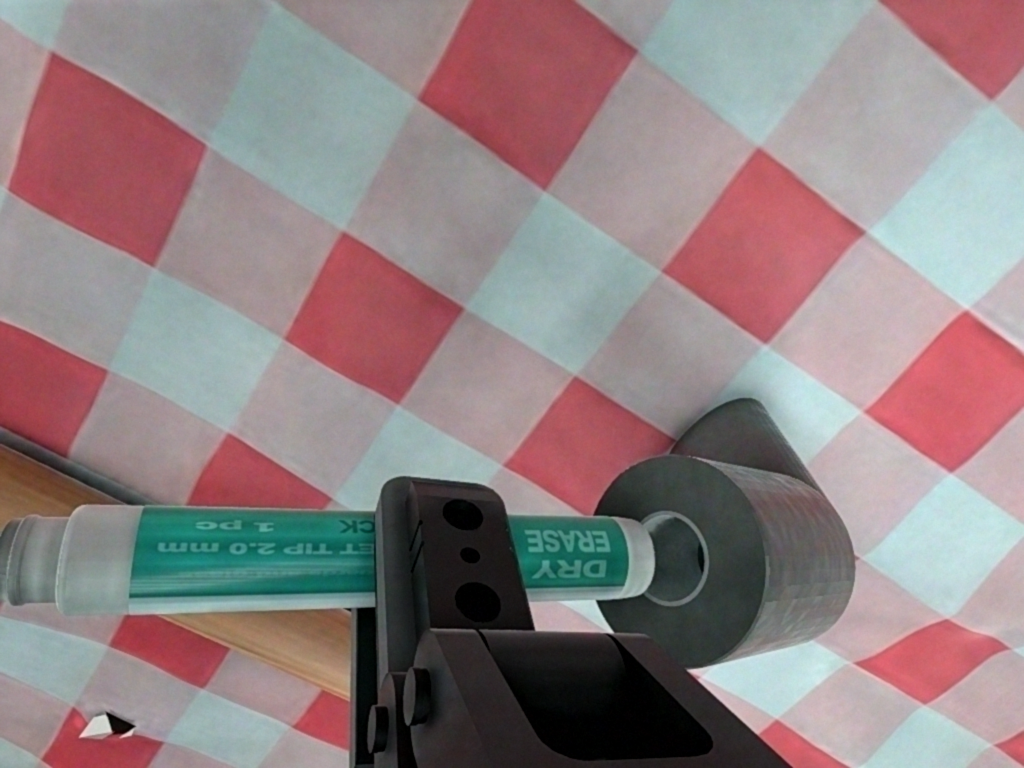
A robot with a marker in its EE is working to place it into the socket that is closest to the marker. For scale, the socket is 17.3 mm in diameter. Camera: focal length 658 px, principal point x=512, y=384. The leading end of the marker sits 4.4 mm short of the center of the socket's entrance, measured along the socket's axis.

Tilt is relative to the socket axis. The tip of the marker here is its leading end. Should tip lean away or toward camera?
away
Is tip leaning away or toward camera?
toward
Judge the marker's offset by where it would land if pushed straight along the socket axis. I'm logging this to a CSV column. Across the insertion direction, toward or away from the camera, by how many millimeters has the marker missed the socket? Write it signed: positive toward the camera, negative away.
-5
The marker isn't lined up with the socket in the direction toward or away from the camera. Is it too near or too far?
Too far
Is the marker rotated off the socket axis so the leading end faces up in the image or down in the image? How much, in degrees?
0°
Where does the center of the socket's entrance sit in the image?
x=666, y=557
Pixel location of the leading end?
x=635, y=557
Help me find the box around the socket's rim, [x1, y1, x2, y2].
[631, 515, 704, 601]
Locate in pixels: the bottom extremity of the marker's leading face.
x=637, y=596
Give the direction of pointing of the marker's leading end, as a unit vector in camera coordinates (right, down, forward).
[0.92, 0.10, 0.39]
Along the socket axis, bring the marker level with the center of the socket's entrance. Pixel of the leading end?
x=647, y=557
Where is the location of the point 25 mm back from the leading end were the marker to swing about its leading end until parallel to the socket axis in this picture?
x=556, y=557
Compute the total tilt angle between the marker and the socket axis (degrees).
22
